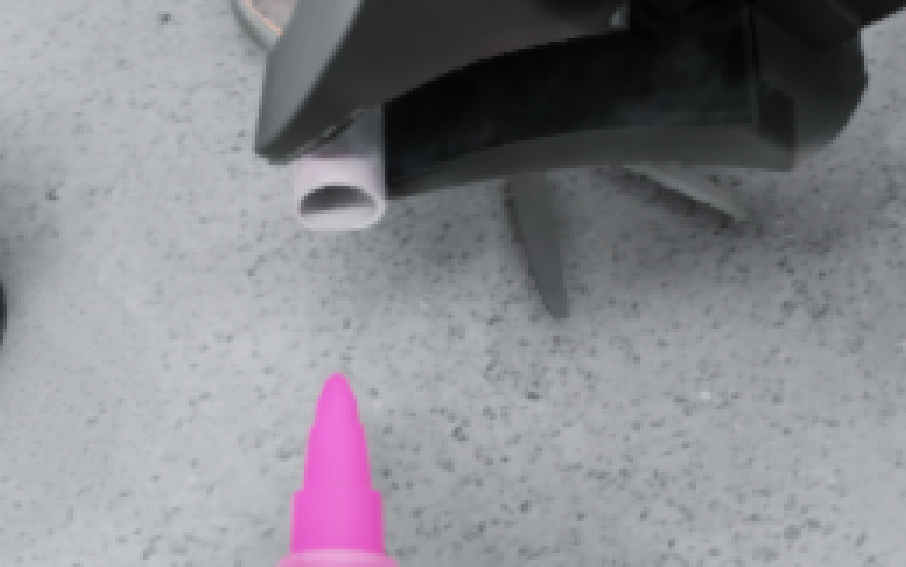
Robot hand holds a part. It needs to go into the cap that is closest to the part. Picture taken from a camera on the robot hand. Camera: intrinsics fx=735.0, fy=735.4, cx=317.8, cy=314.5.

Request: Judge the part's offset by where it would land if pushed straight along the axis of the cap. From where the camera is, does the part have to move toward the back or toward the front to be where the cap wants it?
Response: back
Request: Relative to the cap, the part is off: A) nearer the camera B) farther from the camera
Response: A
